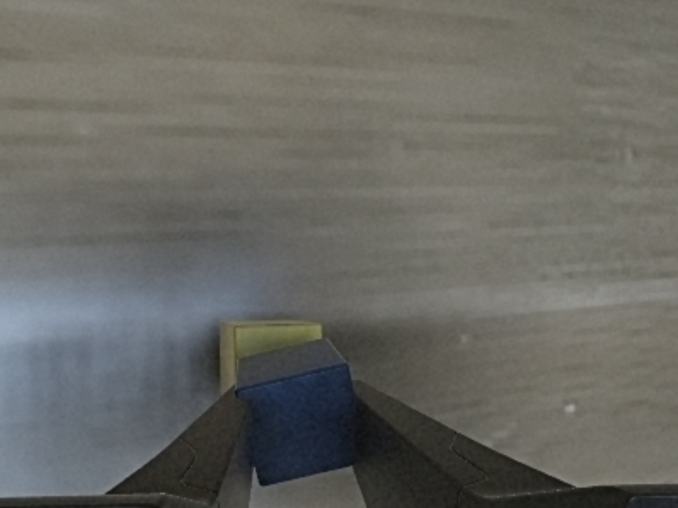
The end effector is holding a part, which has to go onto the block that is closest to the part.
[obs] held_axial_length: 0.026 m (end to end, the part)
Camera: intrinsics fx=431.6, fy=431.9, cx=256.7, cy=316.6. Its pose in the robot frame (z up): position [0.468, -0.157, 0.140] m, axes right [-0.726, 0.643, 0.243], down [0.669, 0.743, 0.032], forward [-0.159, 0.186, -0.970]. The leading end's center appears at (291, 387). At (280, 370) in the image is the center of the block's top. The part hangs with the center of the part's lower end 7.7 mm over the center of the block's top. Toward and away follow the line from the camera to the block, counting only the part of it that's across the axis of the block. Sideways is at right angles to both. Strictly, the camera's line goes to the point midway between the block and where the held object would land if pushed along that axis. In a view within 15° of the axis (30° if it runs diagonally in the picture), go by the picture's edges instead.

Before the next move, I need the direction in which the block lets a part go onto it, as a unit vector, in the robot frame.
[0.00, 0.00, -1.00]
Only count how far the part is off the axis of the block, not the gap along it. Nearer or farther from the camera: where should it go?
nearer
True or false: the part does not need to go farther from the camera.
True
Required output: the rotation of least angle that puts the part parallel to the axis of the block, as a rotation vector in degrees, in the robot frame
[-2, -15, 0]
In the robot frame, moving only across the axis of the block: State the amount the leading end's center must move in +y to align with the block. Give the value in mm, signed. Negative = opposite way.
-3.5
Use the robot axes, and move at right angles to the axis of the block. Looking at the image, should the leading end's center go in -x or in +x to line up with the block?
-x
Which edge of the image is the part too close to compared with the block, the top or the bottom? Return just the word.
bottom
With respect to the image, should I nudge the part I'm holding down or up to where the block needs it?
up
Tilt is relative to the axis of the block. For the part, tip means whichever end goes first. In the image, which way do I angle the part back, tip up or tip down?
Tip down
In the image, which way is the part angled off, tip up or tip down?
Tip up
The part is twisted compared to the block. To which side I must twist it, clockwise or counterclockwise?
Clockwise
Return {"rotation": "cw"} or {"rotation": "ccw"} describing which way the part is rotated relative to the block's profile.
{"rotation": "ccw"}
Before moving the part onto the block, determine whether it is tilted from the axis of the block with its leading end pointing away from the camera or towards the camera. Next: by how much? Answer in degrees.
7° away
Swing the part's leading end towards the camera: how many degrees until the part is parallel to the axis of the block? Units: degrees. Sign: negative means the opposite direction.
7
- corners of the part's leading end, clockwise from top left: (236, 358), (327, 336), (344, 416), (257, 437)
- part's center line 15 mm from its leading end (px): (297, 408)
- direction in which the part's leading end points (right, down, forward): [-0.02, -0.18, 0.98]
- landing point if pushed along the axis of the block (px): (283, 382)
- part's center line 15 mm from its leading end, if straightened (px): (311, 399)
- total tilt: 15°
